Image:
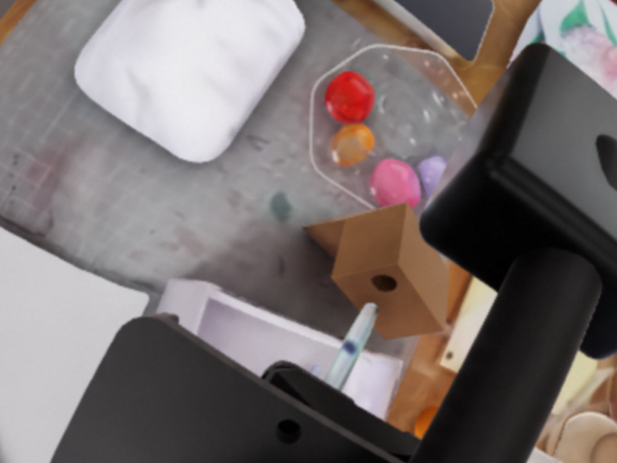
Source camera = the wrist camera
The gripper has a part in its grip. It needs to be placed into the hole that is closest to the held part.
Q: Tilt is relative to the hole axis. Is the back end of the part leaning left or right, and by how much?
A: Left, 13°
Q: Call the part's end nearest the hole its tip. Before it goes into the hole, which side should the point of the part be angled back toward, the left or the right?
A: It should be angled back toward the left.
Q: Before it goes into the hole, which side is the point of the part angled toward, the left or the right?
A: It's angled toward the right.
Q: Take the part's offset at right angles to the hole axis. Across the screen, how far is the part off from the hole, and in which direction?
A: 2.7 mm to the left
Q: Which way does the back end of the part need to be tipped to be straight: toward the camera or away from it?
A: The back end needs to be tipped away from the camera.
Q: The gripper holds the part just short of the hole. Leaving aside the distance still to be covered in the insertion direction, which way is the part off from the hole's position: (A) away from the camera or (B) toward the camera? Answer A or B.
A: A
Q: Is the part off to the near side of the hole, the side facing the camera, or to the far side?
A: far
